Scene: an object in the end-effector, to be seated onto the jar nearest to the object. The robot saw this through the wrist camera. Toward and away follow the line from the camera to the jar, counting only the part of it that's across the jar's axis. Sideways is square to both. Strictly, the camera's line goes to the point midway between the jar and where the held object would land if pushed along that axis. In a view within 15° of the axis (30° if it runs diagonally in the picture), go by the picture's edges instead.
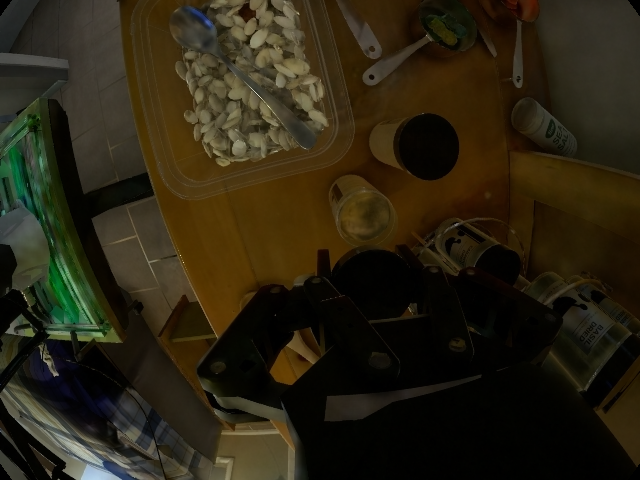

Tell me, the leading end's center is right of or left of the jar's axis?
Left

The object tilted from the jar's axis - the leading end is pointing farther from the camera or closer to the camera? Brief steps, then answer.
If it were straight, the object would be seen about 34° from end-on
It's seen about 24° from end-on
Its tail end leans 34 - 24 = 10° closer to the camera, so its leading end points farther from the camera
So: Farther

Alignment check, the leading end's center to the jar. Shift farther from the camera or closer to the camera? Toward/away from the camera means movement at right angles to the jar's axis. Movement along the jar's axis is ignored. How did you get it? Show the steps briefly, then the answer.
Leading end at (369,284), jar at (370,225)
Gap along the axis ≈ 39.7 mm
Pushed straight on, it lands at (356,253)
Its miss has a component of 18.3 px farther from the camera
Scale that way ≈ 1.36 px/mm
Offset = 18.3 / 1.36 = 13.5 mm
So: Closer

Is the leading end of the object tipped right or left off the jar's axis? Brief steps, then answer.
Leading end at (369,284)
10 mm back along its center line: (373,290)
If it were straight, that would be at (373,293)
The difference has a component of 1.8 px right
At about 1.94 px/mm, that's 1.8 / 1.94 = 0.9 mm
Its tail end leans asin(0.9 / 10) = 5° that way, so its leading end points left
So: Left

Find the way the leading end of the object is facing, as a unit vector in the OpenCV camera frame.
[-0.05, -0.19, 0.98]

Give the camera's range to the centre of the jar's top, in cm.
17.7 cm

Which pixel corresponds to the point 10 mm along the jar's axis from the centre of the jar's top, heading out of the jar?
(373,230)

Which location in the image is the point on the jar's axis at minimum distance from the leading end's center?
(386,250)
